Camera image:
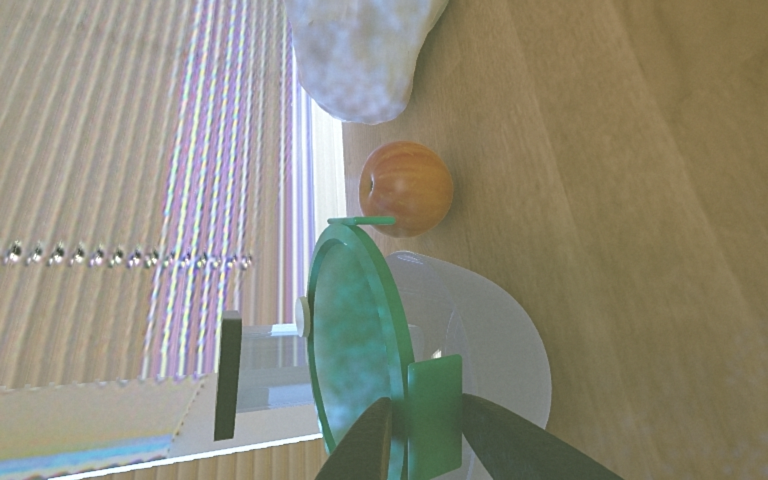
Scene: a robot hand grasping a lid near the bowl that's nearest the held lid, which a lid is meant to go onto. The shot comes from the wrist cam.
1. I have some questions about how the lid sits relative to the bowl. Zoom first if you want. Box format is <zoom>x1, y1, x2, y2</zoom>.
<zoom>280, 60, 700, 480</zoom>
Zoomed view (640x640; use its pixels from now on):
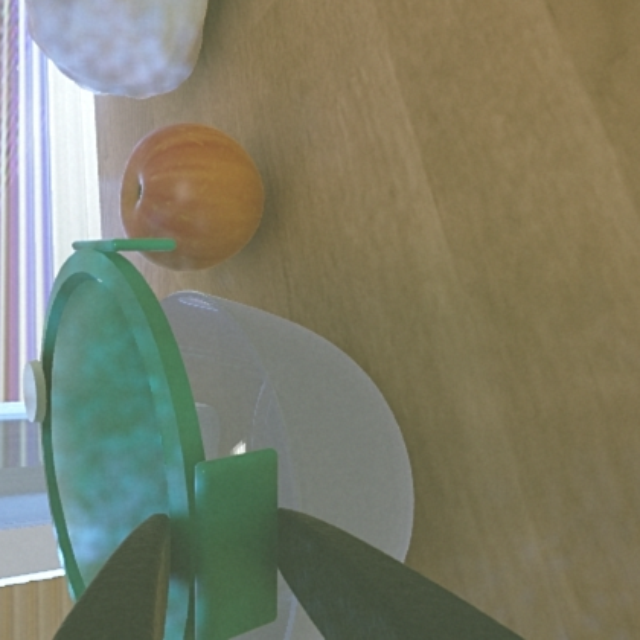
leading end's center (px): (150, 440)
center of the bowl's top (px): (177, 478)
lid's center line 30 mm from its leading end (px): (72, 454)
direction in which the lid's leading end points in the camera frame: [0.90, -0.03, 0.44]
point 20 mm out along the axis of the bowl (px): (126, 483)
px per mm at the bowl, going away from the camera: 1.2
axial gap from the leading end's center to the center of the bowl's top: 9.2 mm
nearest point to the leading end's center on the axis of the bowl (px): (154, 480)
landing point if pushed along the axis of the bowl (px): (173, 439)
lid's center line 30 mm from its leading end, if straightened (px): (71, 445)
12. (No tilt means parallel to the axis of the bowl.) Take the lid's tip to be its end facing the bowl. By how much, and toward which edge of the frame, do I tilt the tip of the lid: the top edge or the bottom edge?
6° toward the bottom edge
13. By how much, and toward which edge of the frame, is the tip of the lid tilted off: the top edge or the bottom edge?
6° toward the top edge
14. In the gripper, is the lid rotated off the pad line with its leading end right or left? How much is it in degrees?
right, 66°
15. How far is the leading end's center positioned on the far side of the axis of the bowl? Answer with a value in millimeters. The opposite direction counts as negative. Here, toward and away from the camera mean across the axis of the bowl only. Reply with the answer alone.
0.6
